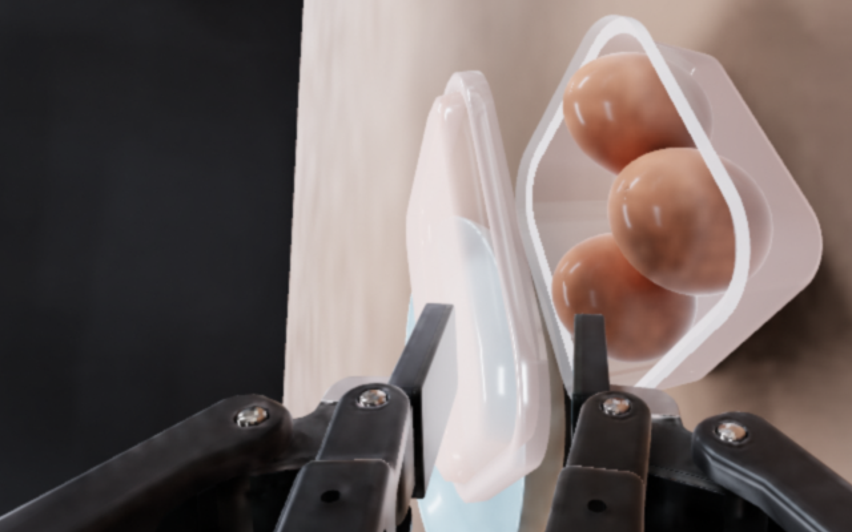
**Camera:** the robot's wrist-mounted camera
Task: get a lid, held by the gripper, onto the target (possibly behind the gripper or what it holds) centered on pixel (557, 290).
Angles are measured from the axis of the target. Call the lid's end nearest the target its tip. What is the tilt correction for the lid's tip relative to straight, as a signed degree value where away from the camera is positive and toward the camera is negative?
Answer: +8°

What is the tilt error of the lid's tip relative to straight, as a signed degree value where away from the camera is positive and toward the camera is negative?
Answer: -8°

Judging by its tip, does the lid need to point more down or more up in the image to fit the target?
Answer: down

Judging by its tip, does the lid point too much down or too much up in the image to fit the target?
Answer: up

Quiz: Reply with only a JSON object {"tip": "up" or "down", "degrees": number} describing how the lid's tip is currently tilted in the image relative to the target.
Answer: {"tip": "up", "degrees": 4}

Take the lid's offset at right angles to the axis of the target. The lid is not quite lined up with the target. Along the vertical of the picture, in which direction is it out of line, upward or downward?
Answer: Upward
